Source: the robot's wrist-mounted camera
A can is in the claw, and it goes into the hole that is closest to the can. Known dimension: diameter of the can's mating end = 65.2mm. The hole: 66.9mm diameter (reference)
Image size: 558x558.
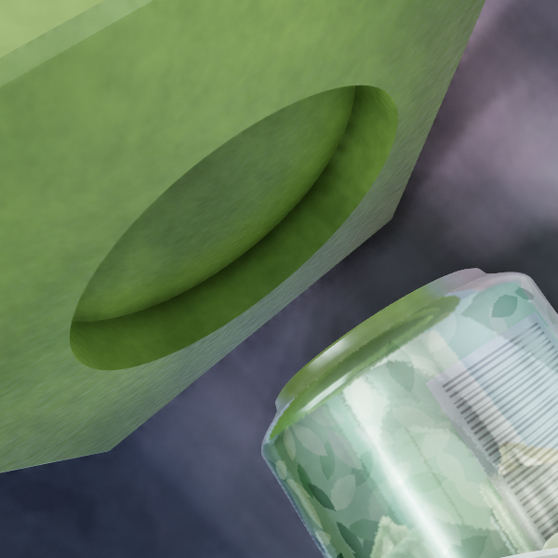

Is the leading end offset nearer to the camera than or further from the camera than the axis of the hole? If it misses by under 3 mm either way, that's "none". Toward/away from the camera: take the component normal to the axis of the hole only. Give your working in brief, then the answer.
Leading end at (380, 338), hole at (259, 243)
Gap along the axis ≈ 26.8 mm
Pushed straight in, it lands at (295, 244)
Its miss has a component of 24.5 px further from the camera
Scale that way ≈ 1.54 px/mm
Offset = 24.5 / 1.54 = 15.9 mm
Final answer: Further
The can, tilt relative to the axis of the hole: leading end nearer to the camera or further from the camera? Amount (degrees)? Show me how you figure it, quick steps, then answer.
If it were straight, the can would be seen about 89° from end-on
It's seen about 81° from end-on
Its rear end leans 89 - 81 = 8° nearer to the camera, so its leading end points further from the camera
Final answer: Further, 8 deg
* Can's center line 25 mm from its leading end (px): (445, 436)
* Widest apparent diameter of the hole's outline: 410 px
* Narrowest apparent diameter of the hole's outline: 146 px
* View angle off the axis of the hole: 72 deg
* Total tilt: 12 deg
